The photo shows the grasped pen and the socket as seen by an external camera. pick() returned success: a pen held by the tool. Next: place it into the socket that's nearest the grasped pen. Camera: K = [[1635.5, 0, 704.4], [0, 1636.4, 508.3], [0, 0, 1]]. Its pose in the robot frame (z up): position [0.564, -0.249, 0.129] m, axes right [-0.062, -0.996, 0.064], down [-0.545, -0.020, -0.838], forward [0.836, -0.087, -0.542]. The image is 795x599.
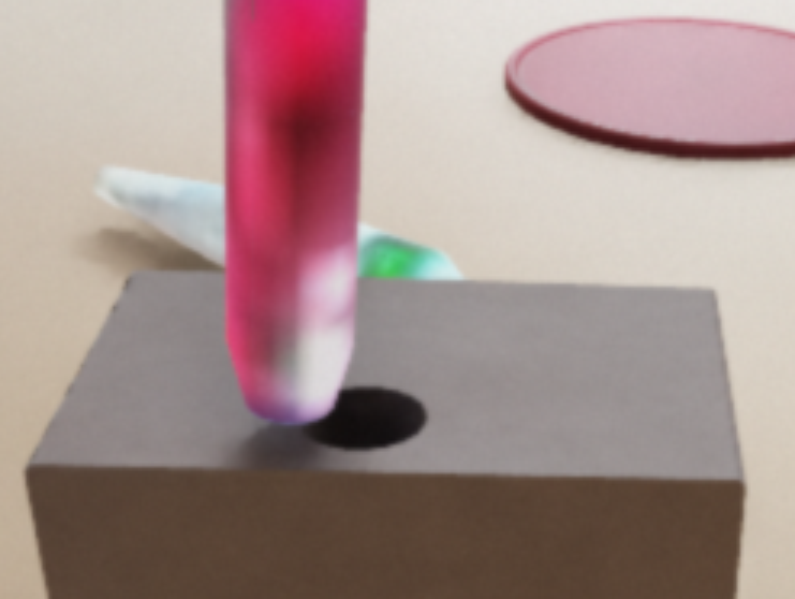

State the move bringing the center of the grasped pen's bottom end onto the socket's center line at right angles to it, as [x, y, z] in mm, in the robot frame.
[2.0, -6.2, 0.0]
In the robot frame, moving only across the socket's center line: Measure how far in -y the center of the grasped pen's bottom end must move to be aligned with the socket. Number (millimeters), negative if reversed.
6.2
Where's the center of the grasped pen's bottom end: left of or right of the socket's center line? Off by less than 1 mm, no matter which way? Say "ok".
Left
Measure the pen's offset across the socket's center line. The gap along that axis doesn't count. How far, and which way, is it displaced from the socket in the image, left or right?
6.5 mm left
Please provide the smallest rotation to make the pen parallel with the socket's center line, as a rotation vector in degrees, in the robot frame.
[-5, 1, 0]
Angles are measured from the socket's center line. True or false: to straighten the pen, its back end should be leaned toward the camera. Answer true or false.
false
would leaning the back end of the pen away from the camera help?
yes
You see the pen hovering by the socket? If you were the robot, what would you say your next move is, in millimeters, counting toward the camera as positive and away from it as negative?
-0.9 mm
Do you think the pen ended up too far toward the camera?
Yes
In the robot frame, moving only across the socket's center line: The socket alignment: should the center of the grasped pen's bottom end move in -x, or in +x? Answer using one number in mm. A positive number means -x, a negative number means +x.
-2.0
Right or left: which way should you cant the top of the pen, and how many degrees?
Left, 5 degrees
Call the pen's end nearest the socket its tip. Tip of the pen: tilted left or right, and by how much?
Left by 5°
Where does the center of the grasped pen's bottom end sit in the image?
(289, 400)
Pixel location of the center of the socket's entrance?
(363, 417)
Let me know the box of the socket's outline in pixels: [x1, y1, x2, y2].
[297, 386, 427, 450]
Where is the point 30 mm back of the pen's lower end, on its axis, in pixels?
(294, 82)
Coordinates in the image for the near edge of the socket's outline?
(366, 450)
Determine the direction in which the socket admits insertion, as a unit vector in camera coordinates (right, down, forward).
[-0.06, 0.84, 0.54]
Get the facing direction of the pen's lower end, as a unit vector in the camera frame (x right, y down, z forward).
[-0.15, 0.82, 0.55]
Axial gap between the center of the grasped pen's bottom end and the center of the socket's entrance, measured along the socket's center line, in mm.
2.7 mm
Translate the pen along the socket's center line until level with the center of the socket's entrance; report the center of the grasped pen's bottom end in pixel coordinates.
(291, 426)
